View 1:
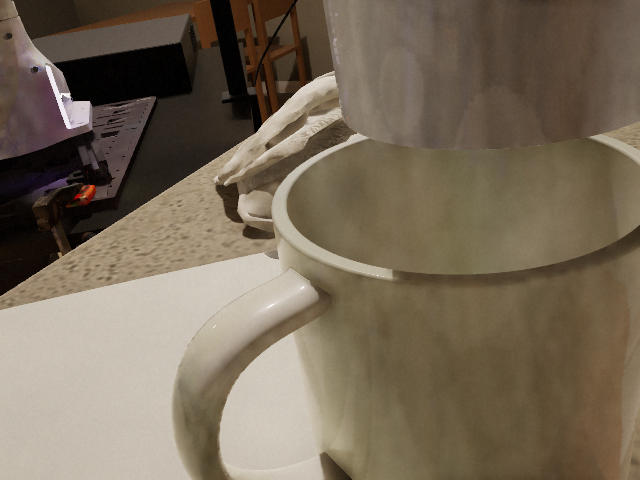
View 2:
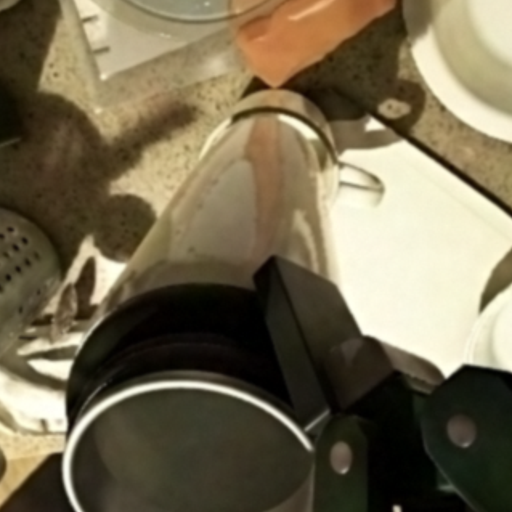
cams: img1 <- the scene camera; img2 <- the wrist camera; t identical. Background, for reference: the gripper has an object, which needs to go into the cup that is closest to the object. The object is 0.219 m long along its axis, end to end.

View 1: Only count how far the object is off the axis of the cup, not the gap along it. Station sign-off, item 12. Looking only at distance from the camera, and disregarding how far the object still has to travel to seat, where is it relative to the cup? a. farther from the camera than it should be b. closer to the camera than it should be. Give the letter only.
b

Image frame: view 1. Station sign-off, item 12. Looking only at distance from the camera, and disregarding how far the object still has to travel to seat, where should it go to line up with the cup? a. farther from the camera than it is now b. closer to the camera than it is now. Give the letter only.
a

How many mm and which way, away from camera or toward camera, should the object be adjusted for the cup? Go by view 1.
2 mm away from the camera.

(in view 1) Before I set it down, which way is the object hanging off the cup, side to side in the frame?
Right

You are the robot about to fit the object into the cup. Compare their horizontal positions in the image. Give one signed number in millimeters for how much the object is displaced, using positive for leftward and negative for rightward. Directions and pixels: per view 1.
-9 mm
